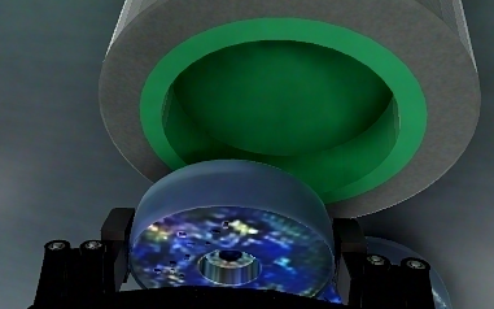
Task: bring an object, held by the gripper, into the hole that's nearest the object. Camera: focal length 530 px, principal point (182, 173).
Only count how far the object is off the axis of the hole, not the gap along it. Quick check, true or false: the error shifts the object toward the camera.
False

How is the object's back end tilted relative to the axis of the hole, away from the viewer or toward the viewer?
toward

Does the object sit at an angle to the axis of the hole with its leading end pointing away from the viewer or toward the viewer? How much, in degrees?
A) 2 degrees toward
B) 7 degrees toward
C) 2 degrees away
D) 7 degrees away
D

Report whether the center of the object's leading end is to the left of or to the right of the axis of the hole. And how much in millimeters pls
11 mm left

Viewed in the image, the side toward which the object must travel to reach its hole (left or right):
Right
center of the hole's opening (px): (275, 131)
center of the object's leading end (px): (231, 219)
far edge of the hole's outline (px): (265, 195)
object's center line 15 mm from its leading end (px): (230, 256)
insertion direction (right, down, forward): [0.16, -0.81, 0.57]
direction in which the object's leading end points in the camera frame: [0.08, -0.73, 0.68]
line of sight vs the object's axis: 52 degrees
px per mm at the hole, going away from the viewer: 2.3
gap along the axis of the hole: 9 mm
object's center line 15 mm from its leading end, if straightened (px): (226, 259)
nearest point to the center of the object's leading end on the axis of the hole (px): (273, 156)
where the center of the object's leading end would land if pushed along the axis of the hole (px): (233, 196)
